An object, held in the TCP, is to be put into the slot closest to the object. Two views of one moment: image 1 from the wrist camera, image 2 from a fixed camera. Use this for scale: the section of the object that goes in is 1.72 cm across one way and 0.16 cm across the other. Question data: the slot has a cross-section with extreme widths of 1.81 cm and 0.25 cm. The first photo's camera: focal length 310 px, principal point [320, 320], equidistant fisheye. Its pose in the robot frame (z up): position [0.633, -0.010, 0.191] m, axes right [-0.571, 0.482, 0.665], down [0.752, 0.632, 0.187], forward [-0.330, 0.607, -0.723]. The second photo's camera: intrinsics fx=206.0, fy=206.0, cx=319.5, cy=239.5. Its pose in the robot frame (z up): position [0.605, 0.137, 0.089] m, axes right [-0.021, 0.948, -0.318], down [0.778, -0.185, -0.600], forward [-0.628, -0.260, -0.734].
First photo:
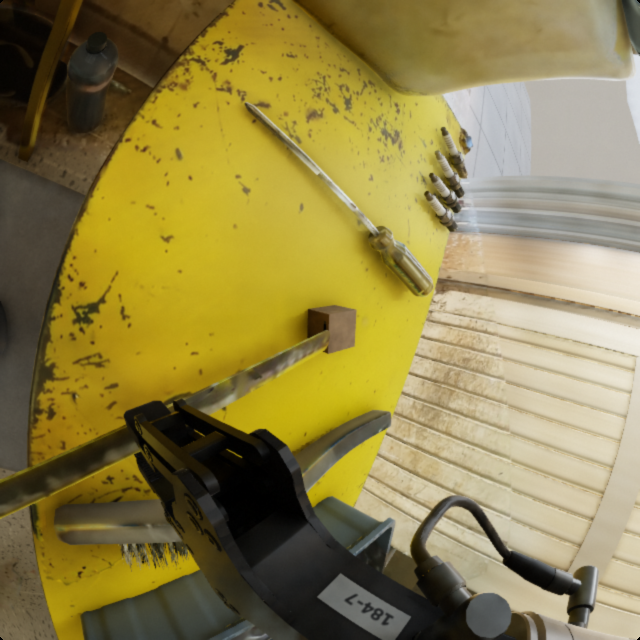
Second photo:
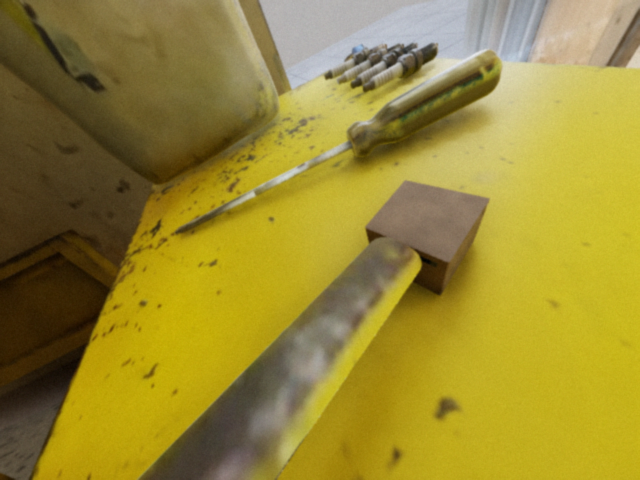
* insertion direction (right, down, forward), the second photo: [0.65, -0.70, 0.29]

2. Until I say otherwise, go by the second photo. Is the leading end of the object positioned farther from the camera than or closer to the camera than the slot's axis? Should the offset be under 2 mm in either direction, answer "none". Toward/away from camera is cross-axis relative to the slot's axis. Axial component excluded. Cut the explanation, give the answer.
closer

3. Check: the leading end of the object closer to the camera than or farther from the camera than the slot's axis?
closer
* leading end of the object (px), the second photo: [403, 245]
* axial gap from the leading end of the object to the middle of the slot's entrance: 2 mm
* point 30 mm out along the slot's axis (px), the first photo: [293, 342]

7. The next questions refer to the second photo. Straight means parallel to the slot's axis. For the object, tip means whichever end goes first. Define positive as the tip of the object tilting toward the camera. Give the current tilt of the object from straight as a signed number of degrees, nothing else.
-15

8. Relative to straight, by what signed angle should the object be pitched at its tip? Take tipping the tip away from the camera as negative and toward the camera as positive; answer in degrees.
+15°
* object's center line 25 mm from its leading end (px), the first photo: [309, 348]
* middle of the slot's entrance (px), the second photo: [405, 251]
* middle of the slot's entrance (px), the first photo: [324, 335]
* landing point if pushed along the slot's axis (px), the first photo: [330, 337]
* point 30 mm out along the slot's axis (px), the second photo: [356, 317]

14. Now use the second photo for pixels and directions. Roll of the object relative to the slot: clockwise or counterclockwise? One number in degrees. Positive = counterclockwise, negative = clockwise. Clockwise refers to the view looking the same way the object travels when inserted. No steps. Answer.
-11

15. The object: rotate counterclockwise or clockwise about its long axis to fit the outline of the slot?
counterclockwise
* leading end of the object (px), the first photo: [328, 338]
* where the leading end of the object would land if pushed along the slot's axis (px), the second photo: [406, 240]
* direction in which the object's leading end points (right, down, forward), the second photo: [0.67, -0.54, 0.50]
